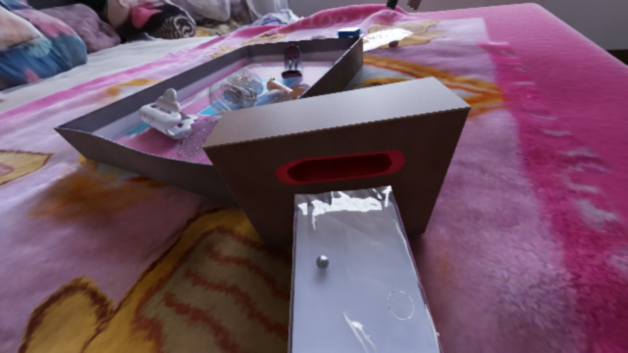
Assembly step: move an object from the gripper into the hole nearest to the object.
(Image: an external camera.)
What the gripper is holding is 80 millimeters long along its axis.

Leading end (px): [341, 190]
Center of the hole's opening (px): [338, 167]
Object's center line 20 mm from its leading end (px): [347, 238]
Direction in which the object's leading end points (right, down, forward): [-0.01, -0.77, 0.64]
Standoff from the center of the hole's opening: 0.006 m
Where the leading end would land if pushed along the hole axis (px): [340, 180]
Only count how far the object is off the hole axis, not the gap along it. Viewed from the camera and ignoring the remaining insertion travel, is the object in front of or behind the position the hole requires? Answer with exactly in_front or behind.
behind
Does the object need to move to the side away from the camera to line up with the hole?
No
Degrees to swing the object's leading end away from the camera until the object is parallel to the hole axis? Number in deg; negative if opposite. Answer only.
7
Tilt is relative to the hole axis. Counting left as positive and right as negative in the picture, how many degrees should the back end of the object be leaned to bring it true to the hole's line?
-2°
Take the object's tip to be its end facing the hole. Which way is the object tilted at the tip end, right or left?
Right
